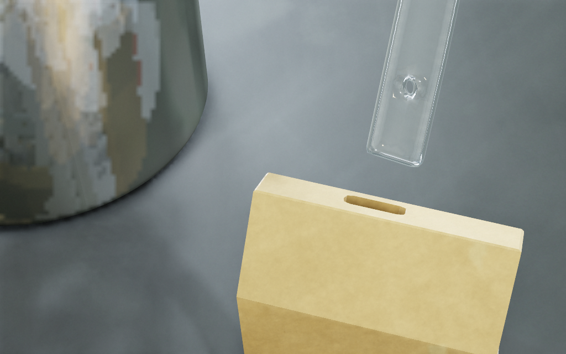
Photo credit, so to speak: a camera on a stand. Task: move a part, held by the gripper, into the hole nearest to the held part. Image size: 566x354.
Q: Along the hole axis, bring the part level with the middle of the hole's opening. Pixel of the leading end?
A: [384, 206]
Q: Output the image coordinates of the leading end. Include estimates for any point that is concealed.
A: [393, 160]
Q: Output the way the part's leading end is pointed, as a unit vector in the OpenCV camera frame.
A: [-0.17, 0.95, 0.26]
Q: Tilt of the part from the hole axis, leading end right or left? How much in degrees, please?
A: 0°
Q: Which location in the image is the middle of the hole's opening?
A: [375, 204]
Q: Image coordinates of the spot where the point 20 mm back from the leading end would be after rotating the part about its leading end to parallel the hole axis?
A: [407, 88]
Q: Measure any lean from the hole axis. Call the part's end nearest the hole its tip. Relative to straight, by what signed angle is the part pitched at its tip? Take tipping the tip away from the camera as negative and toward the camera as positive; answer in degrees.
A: +5°
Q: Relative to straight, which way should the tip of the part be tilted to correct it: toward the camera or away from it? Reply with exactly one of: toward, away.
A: away
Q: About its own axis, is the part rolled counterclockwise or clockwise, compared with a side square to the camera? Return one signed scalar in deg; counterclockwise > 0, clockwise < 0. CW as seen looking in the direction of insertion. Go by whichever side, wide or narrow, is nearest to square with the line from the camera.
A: -26
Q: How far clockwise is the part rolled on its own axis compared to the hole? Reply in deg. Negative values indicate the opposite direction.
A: 22
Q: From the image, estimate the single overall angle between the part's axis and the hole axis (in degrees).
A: 5
